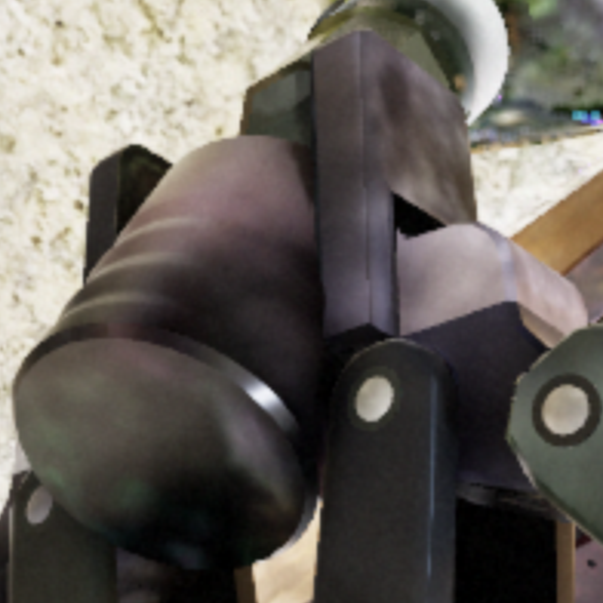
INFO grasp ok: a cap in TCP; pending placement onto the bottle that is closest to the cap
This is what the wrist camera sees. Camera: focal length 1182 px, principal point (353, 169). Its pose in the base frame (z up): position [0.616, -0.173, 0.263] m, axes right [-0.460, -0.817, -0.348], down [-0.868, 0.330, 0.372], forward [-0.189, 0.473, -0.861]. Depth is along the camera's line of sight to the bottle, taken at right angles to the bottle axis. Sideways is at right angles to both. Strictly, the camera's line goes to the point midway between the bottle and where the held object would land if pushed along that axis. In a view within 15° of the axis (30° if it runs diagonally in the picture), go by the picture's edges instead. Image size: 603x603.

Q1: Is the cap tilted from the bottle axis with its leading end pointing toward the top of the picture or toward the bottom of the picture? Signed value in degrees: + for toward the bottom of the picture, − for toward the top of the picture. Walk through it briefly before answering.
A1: Leading end at (276, 250)
30 mm back along its center line: (175, 429)
If it were straight, that would be at (147, 387)
The difference has a component of 50.0 px toward the bottom of the picture
At about 10.53 px/mm, that's 50.0 / 10.53 = 4.7 mm
Its tail end leans asin(4.7 / 30) = 9° that way, so its leading end points toward the top of the picture
=> -9

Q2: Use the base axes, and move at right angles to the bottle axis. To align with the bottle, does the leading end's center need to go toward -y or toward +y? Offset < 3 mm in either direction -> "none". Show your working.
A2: Move toward the bottom of the picture ≈ -6.1 mm, along [-0.94, -0.33, 0.00]
Move further from the camera ≈ 6.4 mm, along [-0.33, 0.94, 0.00]
y: -6.1 × -0.33 + 6.4 × 0.94 = 8.0 mm
=> +y

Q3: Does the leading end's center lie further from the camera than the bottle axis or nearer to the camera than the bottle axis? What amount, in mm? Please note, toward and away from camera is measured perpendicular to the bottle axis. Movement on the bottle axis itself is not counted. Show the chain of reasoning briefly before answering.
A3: Leading end at (276, 250), bottle at (315, 144)
Gap along the axis ≈ 33.8 mm
Pushed straight on, it lands at (373, 147)
Its miss has a component of 39.0 px nearer to the camera
Scale that way ≈ 6.08 px/mm
Offset = 39.0 / 6.08 = 6.4 mm
=> Nearer, 6.4 mm

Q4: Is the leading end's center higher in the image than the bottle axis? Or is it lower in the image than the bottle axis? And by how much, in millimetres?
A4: Lower, 6.1 mm

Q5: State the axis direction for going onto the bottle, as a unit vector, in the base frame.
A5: [0.00, 0.00, -1.00]

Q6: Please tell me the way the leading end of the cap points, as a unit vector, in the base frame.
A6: [0.17, 0.00, -0.99]
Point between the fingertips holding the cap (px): (274, 132)
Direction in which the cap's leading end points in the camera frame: [0.27, -0.51, 0.82]
